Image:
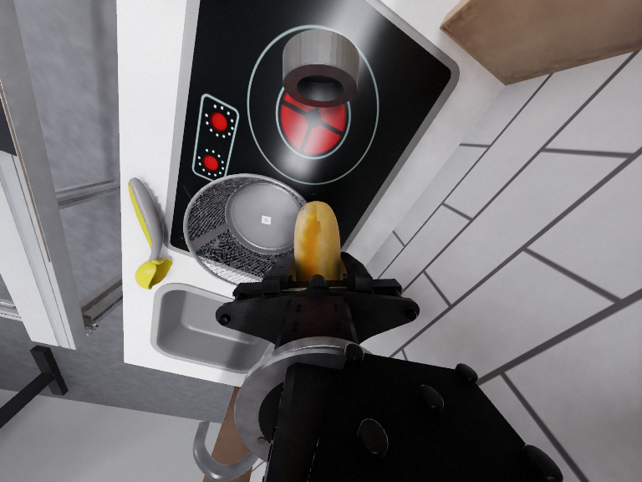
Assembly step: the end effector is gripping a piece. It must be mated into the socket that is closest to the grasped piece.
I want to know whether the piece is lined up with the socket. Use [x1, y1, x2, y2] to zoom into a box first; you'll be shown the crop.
[150, 0, 480, 330]
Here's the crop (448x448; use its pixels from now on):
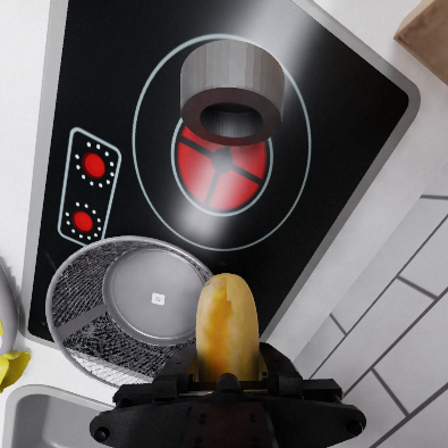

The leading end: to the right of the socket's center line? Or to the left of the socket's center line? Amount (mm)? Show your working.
Leading end at (225, 273), socket at (231, 122)
Gap along the axis ≈ 68.4 mm
Pushed straight in, it lands at (231, 131)
Its miss has a component of 0.5 px to the right
Scale that way ≈ 2.09 px/mm
Offset = 0.5 / 2.09 = 0.2 mm
Final answer: Right, 0.2 mm

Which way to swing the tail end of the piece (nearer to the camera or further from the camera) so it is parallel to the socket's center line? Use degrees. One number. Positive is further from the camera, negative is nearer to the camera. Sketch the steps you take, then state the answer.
If it were straight, the piece would be seen about 90° from end-on
It's seen about 90° from end-on
Its tail end leans 90 - 90 = 0°
Final answer: 0

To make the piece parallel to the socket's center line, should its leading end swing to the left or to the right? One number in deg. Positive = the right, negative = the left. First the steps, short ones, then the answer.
Leading end at (225, 273)
50 mm back along its center line: (228, 359)
If it were straight, that would be at (221, 359)
The difference has a component of 6.6 px to the right
At about 1.69 px/mm, that's 6.6 / 1.69 = 3.9 mm
Its tail end leans asin(3.9 / 50) = 4° that way, so its leading end points to the left
Final answer: 4

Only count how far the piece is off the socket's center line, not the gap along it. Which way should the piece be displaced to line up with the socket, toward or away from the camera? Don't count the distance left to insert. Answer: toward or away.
toward

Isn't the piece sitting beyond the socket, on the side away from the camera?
Yes

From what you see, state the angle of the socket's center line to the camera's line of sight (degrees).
63 degrees

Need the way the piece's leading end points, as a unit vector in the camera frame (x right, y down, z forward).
[-0.03, -0.98, -0.21]

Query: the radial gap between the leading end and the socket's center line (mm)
7.9 mm
